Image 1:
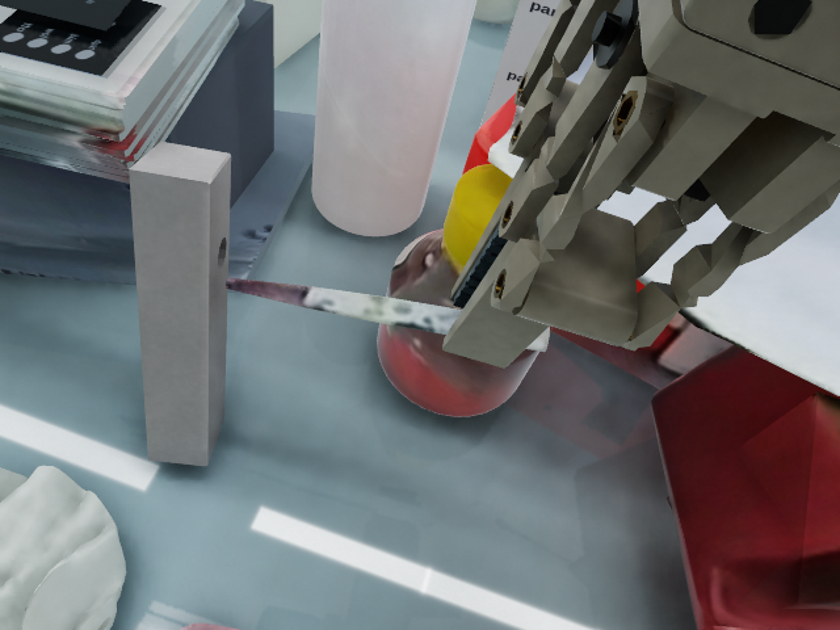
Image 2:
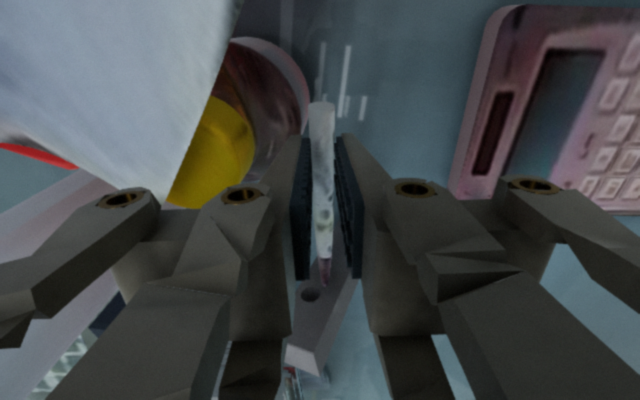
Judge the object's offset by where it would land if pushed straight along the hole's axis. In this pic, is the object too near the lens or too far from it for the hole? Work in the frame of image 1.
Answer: Too near

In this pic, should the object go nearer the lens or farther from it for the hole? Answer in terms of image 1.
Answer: Farther

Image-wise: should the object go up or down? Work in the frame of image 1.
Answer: Up

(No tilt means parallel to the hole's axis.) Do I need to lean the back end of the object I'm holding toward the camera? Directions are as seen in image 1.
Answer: No.
